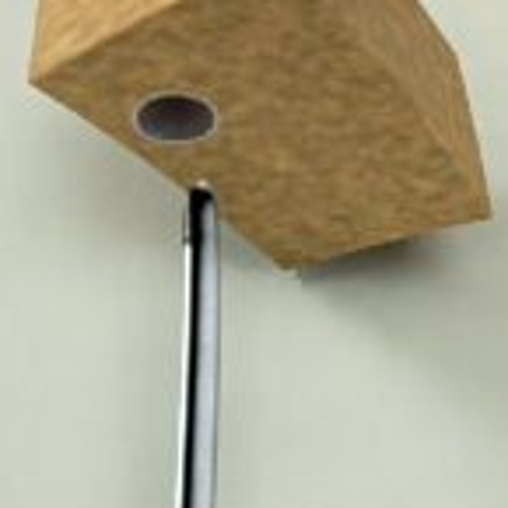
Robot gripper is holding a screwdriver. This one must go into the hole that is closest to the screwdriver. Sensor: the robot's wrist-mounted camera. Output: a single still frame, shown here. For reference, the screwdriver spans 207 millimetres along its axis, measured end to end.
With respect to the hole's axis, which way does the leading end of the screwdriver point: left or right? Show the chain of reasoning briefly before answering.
Leading end at (200, 182)
50 mm back along its center line: (192, 470)
If it were straight, that would be at (204, 471)
The difference has a component of 11.9 px left
At about 8.25 px/mm, that's 11.9 / 8.25 = 1.4 mm
Its rear end leans asin(1.4 / 50) = 2° that way, so its leading end points right
So: Right
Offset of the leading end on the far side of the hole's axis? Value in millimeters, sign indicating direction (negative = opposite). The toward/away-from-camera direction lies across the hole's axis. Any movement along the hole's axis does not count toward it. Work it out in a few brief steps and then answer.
Leading end at (200, 182), hole at (175, 118)
Gap along the axis ≈ 9.0 mm
Pushed straight in, it lands at (199, 142)
Its miss has a component of 24.3 px farther from the camera
Scale that way ≈ 4.33 px/mm
Offset = 24.3 / 4.33 = 5.6 mm
So: 5.6
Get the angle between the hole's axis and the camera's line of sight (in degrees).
43
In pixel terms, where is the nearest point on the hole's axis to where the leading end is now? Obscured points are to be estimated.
(176, 158)
